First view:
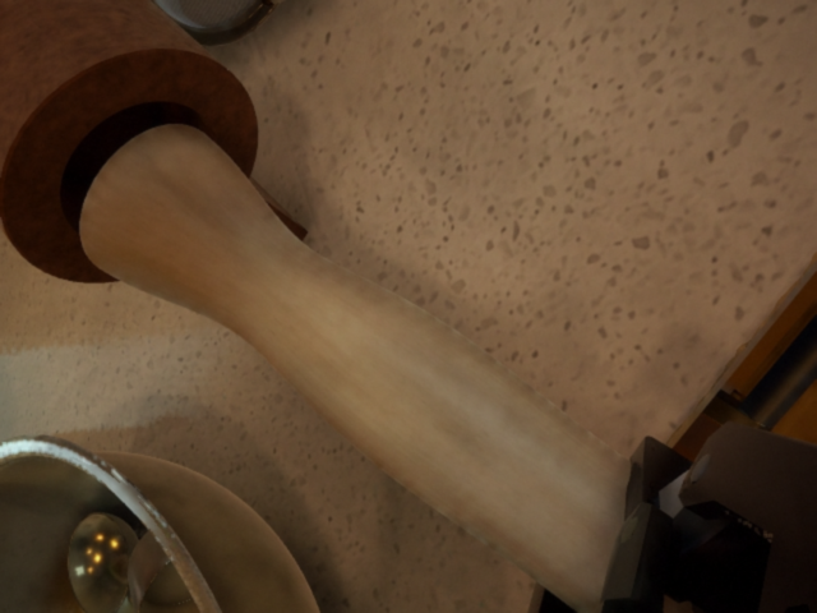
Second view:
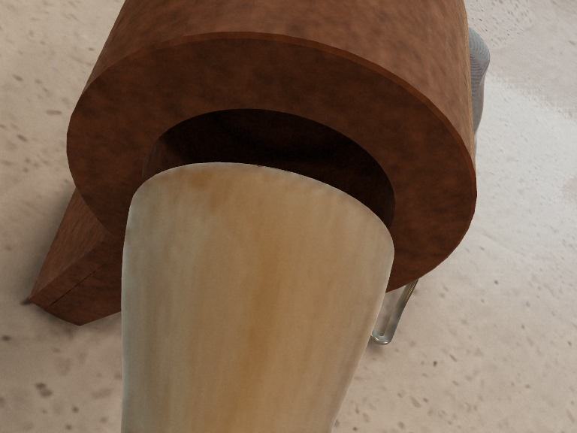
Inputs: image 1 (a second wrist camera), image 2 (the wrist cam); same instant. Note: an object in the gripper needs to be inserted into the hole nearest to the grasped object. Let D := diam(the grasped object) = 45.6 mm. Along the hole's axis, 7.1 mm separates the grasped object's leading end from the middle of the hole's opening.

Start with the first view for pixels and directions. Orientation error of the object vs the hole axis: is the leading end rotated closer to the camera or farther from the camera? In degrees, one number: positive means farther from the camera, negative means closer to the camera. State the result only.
-7.1
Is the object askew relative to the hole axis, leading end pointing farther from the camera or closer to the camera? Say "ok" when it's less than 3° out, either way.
Closer
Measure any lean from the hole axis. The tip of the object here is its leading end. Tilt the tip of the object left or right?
Right
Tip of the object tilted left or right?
Left
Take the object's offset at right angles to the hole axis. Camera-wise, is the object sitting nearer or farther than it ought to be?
nearer
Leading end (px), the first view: (145, 195)
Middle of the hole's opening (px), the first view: (145, 178)
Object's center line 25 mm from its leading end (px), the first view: (212, 245)
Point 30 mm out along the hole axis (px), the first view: (204, 242)
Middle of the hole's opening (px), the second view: (267, 201)
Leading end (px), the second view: (264, 220)
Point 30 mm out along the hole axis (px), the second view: (239, 347)
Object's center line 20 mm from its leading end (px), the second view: (242, 329)
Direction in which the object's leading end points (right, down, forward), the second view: [0.16, -0.89, 0.43]
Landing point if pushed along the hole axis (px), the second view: (270, 189)
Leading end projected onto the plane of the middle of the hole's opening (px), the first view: (132, 180)
